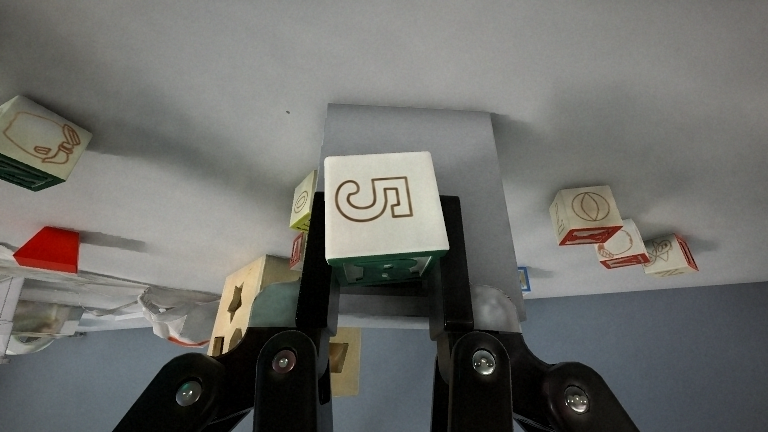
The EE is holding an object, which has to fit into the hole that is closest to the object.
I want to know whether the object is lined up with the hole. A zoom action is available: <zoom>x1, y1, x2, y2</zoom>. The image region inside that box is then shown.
<zoom>300, 170, 480, 350</zoom>
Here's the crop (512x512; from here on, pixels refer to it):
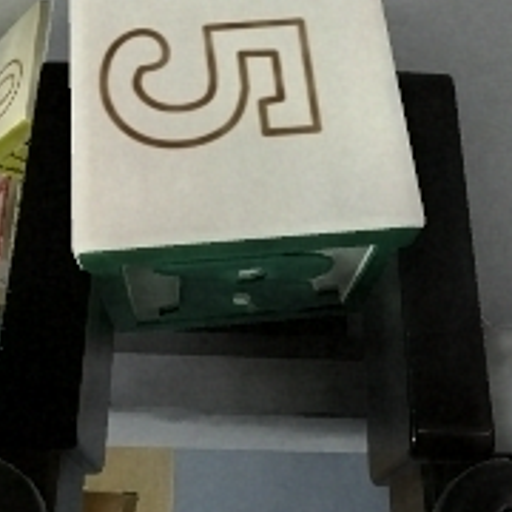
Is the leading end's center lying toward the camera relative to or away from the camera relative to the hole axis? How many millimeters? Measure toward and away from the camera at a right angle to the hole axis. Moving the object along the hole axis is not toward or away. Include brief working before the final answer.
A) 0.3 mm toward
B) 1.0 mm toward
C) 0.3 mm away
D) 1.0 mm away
Leading end at (227, 203), hole at (241, 213)
Gap along the axis ≈ 5.3 mm
Pushed straight in, it lands at (226, 218)
Its miss has a component of 7.2 px toward the camera
Scale that way ≈ 7.29 px/mm
Offset = 7.2 / 7.29 = 1.0 mm
=> B
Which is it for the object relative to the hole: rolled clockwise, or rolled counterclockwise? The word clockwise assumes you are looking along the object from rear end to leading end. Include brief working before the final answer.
Across its leading end, its midline runs from (103, 212) to (349, 194)
Matched to the hole, that would run from (103, 199) to (350, 207)
So it's rolled about 7° counterclockwise
=> Counterclockwise
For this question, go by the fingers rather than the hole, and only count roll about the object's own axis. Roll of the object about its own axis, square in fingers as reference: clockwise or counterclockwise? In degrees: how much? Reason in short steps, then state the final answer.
Across its leading end, its midline runs from (103, 212) to (349, 194)
Square in the fingers, that would run from (103, 199) to (350, 207)
So it's rolled about 7° counterclockwise
=> Counterclockwise, 7°
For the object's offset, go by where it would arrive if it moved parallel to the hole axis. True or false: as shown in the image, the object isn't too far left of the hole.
False
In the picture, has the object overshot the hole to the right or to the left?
It has overshot to the left.
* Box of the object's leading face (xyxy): [100, 87, 368, 336]
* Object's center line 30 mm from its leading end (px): (235, 85)
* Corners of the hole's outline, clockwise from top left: (129, 102), (356, 111), (366, 337), (109, 329)
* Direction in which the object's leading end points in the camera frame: [-0.03, 0.44, 0.90]
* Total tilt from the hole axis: 1°
